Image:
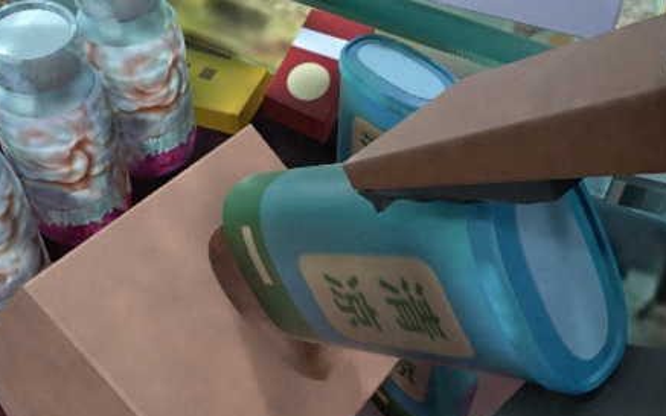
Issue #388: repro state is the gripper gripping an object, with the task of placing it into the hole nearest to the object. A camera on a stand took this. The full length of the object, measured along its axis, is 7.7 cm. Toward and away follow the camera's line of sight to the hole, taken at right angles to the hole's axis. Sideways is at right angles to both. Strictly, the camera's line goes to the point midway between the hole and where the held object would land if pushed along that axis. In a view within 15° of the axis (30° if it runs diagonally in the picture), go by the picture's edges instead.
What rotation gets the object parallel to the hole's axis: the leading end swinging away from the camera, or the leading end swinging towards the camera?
towards
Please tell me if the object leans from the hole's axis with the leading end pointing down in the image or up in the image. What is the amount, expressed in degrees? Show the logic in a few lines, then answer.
Leading end at (283, 258)
50 mm back along its center line: (439, 265)
If it were straight, that would be at (434, 150)
The difference has a component of 96.8 px down in the image
At about 5.81 px/mm, that's 96.8 / 5.81 = 16.7 mm
Its back end leans asin(16.7 / 50) = 20° that way, so its leading end points up in the image
Answer: up, 20°
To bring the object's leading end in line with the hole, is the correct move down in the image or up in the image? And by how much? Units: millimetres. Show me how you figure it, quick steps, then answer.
Leading end at (283, 258), hole at (284, 297)
Gap along the axis ≈ 7.5 mm
Pushed straight in, it lands at (266, 271)
Its miss has a component of 31.7 px up in the image
Scale that way ≈ 4.47 px/mm
Offset = 31.7 / 4.47 = 7.1 mm
Answer: down, 7.1 mm
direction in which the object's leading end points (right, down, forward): [-0.57, -0.07, 0.82]
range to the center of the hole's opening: 19.6 cm
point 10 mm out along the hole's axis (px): (308, 281)
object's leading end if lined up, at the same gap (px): (302, 285)
